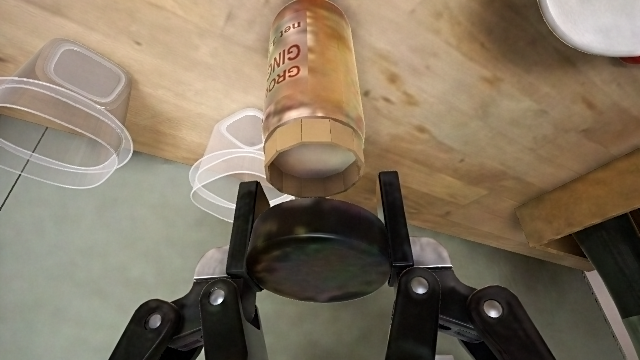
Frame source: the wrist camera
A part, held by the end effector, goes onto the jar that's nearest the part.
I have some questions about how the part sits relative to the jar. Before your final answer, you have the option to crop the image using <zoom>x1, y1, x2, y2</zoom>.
<zoom>170, 80, 440, 350</zoom>
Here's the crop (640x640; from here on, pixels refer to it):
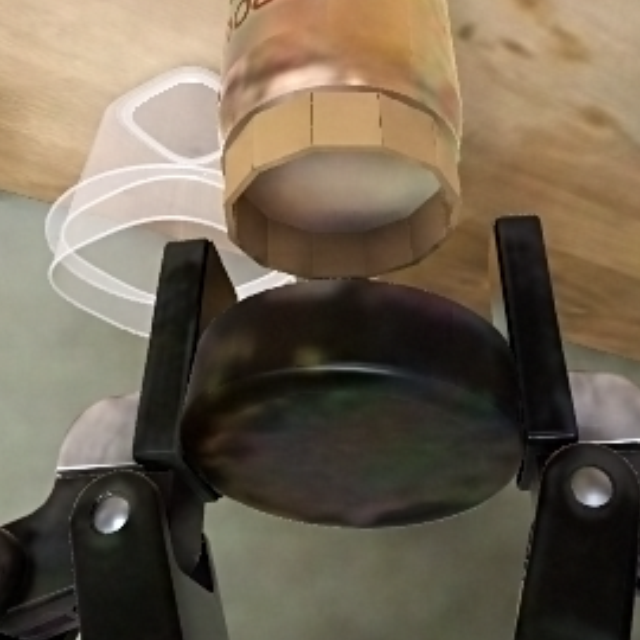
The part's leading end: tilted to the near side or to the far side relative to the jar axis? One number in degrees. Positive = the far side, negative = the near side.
7
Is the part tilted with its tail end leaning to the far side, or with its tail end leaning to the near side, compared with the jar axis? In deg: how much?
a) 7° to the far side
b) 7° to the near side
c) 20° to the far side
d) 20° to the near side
b
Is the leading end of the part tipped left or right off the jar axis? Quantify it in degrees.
Right, 5°
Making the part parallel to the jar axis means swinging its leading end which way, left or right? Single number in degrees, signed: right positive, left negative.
-5
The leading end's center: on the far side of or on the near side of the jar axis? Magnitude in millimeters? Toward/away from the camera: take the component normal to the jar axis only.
Near side, 4 mm
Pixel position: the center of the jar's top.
(343, 220)
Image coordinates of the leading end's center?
(355, 372)
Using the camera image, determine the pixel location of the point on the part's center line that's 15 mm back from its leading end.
(351, 466)
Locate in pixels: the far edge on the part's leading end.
(357, 445)
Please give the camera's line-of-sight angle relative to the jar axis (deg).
55°
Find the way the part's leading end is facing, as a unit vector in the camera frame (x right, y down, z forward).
[0.04, -0.76, 0.65]
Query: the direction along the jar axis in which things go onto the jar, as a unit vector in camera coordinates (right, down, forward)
[-0.05, -0.83, 0.55]
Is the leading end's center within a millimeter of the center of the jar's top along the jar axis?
No
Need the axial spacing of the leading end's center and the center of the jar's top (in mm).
31 mm
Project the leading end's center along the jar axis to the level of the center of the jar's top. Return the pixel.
(347, 207)
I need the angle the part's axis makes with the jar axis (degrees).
9°
